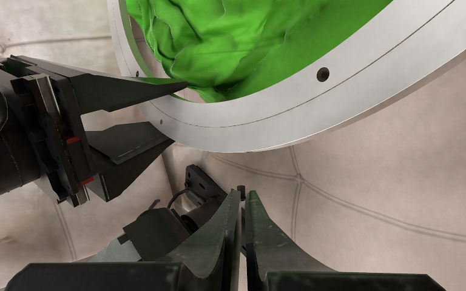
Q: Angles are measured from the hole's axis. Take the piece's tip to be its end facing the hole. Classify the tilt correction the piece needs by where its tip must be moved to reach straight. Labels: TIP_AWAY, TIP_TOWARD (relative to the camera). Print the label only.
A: TIP_TOWARD
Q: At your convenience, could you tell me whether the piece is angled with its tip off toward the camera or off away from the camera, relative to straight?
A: Away
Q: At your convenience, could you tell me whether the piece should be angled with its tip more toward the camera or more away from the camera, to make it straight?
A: Toward
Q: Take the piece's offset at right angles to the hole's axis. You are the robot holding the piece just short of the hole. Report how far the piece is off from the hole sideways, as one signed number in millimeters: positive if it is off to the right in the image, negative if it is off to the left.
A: -5 mm
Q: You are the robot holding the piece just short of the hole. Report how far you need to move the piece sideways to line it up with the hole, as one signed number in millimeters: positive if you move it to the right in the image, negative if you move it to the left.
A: +5 mm
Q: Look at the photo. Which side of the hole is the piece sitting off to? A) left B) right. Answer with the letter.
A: A
